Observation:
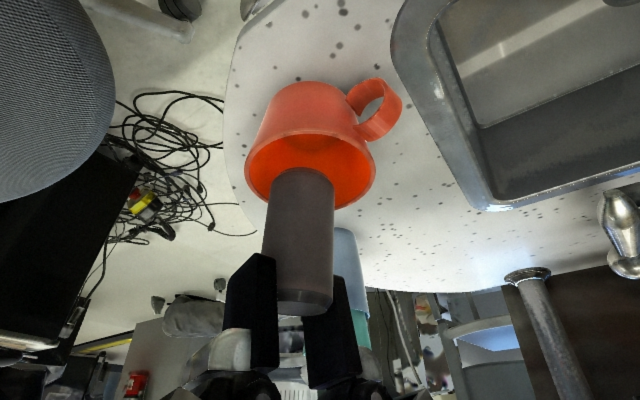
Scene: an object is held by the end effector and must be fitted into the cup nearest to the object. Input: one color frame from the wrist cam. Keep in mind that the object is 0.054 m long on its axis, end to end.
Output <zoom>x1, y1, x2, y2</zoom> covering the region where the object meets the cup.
<zoom>180, 60, 440, 320</zoom>
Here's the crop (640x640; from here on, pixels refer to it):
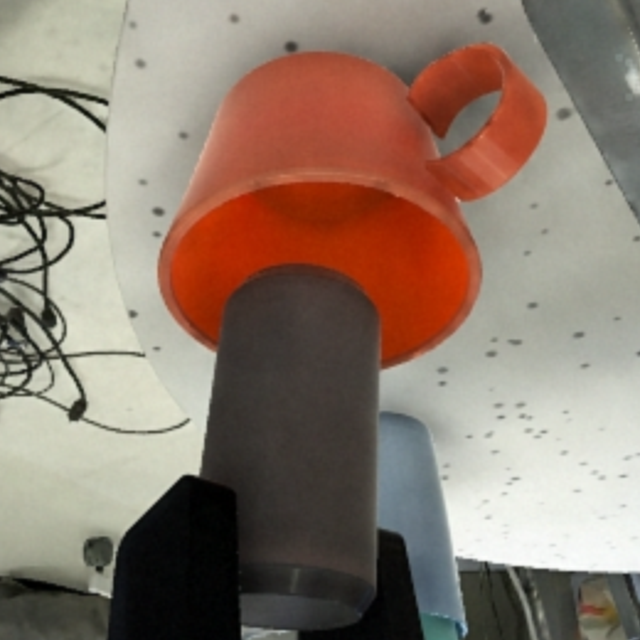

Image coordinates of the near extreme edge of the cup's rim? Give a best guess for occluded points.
(323, 182)

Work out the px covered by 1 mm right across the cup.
5.5

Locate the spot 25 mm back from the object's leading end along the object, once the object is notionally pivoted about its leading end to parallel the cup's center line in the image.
(300, 425)

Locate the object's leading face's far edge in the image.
(303, 339)

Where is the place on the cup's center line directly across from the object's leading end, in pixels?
(320, 305)

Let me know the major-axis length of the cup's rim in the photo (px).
299 px

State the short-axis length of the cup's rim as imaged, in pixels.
189 px

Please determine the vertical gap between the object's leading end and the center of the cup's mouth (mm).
3 mm

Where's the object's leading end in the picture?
(303, 303)

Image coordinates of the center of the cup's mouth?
(320, 293)

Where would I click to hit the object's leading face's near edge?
(303, 260)

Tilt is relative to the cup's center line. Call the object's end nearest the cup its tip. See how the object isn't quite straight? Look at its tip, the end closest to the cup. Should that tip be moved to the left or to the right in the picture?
Left

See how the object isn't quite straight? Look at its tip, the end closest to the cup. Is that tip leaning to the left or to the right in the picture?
Right

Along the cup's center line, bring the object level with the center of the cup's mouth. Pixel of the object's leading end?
(303, 291)

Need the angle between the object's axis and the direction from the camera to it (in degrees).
56.1°

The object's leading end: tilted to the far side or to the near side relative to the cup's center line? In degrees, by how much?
near side, 4.1°

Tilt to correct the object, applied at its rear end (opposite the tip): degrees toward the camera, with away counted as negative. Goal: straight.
4.1°

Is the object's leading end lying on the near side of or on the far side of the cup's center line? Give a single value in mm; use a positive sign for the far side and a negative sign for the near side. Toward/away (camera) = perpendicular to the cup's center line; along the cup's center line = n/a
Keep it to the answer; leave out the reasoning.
0
